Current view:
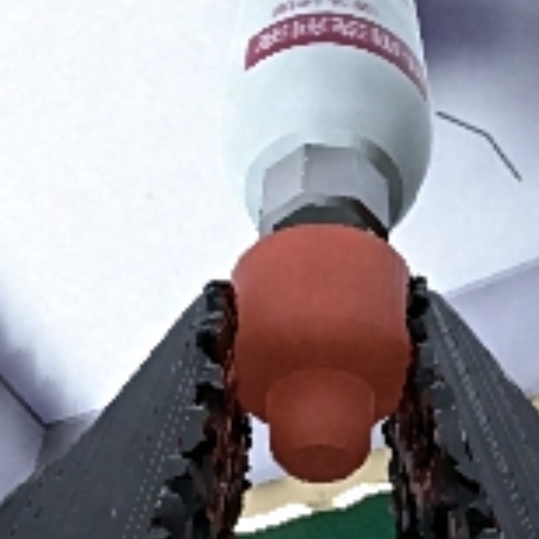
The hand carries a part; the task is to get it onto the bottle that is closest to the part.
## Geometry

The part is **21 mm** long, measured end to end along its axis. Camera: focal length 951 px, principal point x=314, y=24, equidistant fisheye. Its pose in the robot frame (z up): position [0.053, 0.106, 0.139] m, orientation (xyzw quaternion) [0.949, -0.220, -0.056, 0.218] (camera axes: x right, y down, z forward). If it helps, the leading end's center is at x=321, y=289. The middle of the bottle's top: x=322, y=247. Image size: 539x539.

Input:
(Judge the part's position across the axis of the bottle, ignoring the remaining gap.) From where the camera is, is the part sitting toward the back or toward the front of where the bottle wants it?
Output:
back

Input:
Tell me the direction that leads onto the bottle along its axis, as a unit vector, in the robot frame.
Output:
[0.00, 0.00, -1.00]

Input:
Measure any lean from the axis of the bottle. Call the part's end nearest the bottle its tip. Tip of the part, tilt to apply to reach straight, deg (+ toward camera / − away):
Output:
-6°

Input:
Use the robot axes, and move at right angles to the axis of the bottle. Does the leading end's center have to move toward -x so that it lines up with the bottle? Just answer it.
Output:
No

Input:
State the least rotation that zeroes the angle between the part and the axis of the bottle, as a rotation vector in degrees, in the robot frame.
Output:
[-5, 2, 0]

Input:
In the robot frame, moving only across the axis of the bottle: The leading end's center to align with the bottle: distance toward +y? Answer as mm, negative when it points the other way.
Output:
1.8
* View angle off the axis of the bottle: 39°
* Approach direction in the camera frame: [0.01, -0.44, 0.90]
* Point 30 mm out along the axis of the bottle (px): x=321, y=480
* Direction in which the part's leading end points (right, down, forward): [0.01, -0.52, 0.85]

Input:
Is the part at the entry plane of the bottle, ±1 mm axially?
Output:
No
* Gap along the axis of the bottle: 4.3 mm
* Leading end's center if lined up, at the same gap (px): x=322, y=274
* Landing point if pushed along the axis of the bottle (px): x=321, y=262
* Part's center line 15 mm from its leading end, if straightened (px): x=320, y=399
